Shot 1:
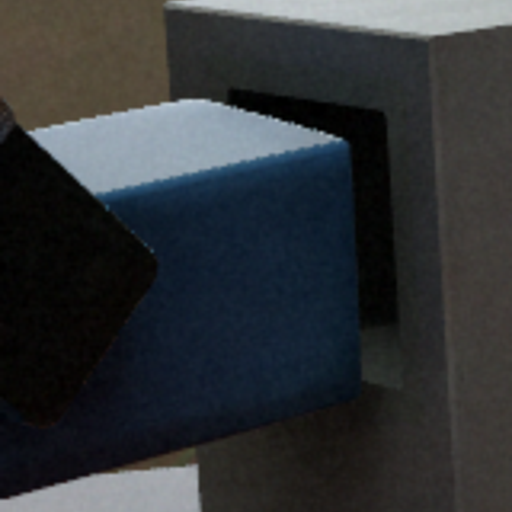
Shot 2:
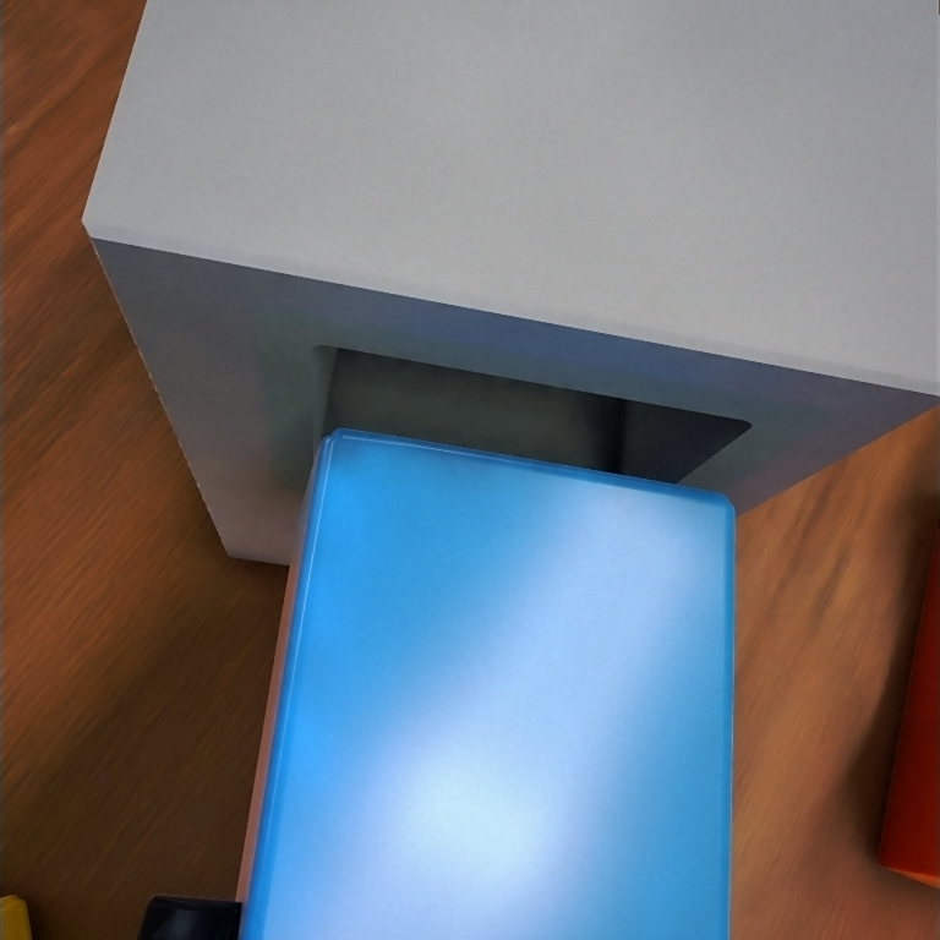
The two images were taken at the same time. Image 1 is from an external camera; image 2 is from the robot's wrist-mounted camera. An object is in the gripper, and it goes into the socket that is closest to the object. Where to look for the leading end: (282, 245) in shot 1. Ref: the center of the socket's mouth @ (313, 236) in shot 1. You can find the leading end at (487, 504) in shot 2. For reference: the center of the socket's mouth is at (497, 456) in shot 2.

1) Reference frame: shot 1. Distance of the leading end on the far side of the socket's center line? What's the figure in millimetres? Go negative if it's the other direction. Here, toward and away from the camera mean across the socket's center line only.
0.4

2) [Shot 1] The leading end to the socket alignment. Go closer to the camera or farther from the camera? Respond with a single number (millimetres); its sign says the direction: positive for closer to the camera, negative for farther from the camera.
0.4

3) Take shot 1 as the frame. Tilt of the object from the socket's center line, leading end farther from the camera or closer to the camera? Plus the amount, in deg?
Farther, 0.6 degrees

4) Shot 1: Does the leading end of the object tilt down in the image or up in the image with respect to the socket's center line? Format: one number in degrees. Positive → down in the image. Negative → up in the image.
-2.6

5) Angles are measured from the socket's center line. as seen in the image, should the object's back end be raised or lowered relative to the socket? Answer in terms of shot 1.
it should be raised.

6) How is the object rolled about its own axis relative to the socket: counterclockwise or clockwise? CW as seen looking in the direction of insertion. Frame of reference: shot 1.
Clockwise
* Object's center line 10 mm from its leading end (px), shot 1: (205, 264)
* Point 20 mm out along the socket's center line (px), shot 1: (156, 265)
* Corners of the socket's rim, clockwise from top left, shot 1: (227, 87), (386, 110), (403, 390), (245, 353)
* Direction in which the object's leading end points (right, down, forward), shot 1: [0.72, -0.20, 0.66]
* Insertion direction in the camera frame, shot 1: [0.74, -0.16, 0.65]
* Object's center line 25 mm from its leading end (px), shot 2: (452, 842)
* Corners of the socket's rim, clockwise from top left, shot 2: (312, 342), (758, 422), (615, 529), (313, 480)
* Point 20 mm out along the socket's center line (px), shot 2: (468, 713)
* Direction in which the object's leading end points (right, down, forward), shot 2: [0.10, -0.96, 0.28]
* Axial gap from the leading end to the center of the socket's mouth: 3.9 mm
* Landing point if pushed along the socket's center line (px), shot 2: (492, 457)
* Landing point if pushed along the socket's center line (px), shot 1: (312, 240)
